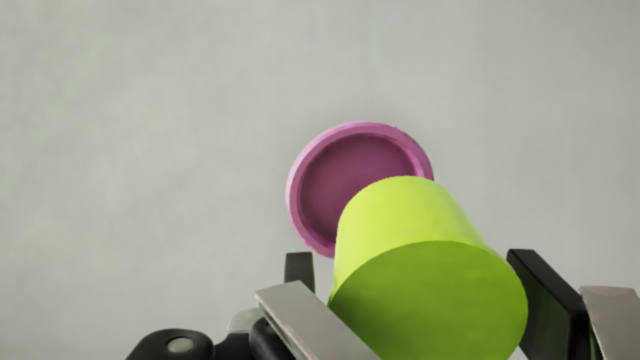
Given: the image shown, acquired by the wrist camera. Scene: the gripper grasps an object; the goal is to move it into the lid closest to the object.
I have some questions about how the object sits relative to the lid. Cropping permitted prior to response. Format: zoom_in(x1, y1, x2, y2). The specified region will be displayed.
zoom_in(230, 90, 500, 360)
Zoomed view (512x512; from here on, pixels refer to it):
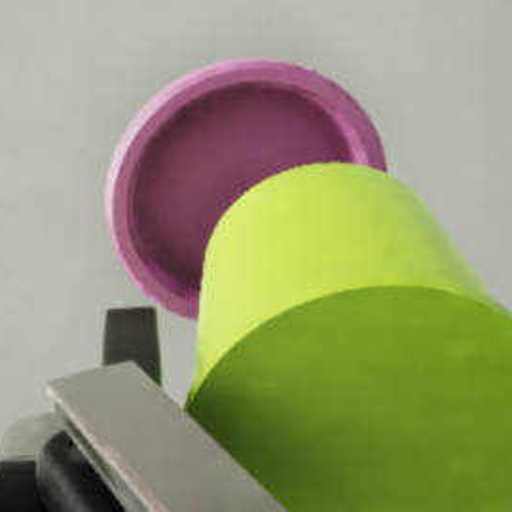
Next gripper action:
Tilt the object's tail end 4° right and 10° toward the top of the picture, pivoting on its leading end. Move the object 7.1 mm left and 4.5 mm toward the top of the picture. Then slide it straight in.
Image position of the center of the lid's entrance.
(249, 197)
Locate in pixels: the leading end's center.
(322, 261)
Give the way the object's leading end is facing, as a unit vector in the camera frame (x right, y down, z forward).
[-0.06, -0.40, 0.91]
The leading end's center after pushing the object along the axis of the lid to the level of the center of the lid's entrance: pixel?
(287, 220)
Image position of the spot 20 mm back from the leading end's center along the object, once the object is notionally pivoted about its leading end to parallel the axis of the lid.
(358, 305)
